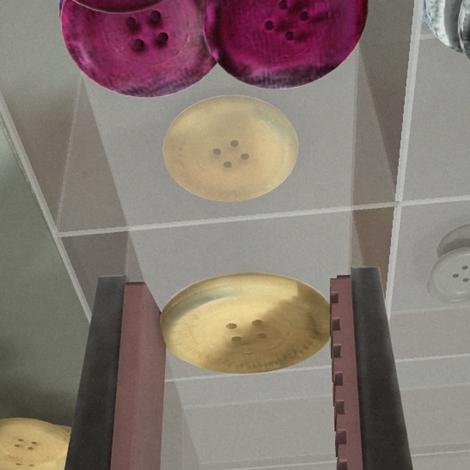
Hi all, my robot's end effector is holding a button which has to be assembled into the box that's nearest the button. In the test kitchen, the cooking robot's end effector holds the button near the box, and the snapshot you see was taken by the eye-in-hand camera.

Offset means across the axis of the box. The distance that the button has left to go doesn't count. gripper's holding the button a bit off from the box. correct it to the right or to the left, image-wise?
to the left
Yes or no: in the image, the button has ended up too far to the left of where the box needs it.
No
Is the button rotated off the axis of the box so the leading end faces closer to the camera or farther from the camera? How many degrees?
Closer, 4°
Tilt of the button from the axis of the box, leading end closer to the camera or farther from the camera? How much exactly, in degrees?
Closer, 4°
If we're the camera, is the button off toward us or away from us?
toward us
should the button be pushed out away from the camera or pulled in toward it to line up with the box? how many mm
pushed out away from the camera, 7.6 mm
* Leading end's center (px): (246, 318)
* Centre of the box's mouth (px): (239, 306)
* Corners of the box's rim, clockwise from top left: (59, 236), (395, 206), (380, 361), (119, 383)
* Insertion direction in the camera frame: [-0.05, -0.76, 0.65]
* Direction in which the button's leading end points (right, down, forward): [-0.03, -0.80, 0.60]
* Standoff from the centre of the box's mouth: 8.2 mm
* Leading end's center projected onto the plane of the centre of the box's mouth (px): (244, 281)
